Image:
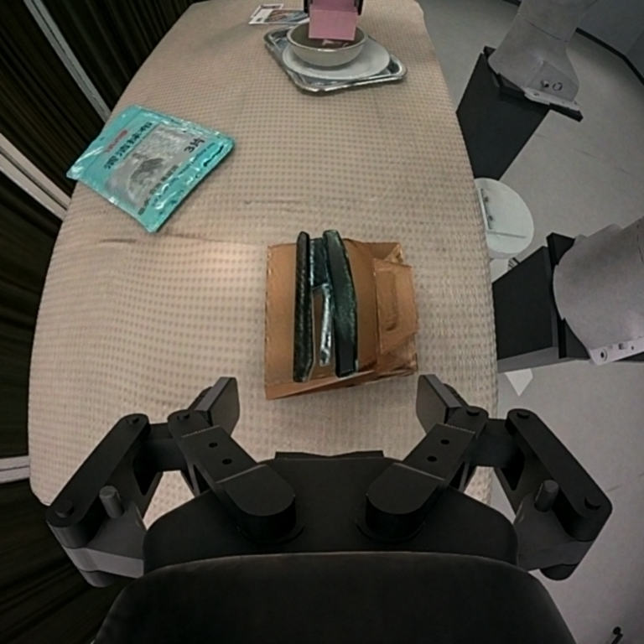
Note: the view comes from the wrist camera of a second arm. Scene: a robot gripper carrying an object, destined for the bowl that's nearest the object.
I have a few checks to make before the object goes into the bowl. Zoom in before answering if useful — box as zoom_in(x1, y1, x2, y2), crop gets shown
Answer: zoom_in(280, 0, 410, 130)
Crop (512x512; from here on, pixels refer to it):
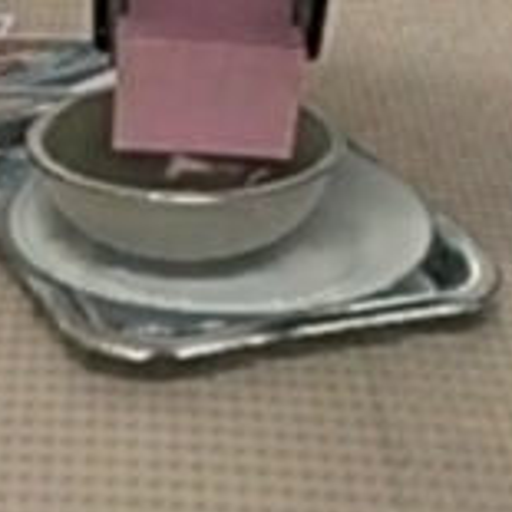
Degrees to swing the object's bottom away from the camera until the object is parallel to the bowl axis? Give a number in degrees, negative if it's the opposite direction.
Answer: -1
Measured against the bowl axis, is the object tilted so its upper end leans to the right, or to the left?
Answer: Right
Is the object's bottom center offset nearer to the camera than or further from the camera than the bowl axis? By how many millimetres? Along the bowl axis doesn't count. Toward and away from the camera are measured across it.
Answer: Can't tell exactly from this view: somewhere between 11.0 mm nearer and 5.0 mm further. A closer look or another angle would help.
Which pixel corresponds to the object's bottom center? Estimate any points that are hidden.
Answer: (199, 120)
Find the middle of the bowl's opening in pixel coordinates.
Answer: (185, 130)
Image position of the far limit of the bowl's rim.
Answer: (186, 79)
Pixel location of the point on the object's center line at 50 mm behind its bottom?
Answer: (207, 24)
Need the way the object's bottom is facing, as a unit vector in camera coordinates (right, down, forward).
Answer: [-0.05, 0.20, 0.98]
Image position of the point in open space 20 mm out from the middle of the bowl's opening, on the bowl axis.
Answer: (185, 93)
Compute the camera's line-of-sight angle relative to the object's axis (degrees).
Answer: 64°
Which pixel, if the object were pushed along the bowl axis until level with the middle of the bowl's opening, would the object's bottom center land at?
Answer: (199, 130)
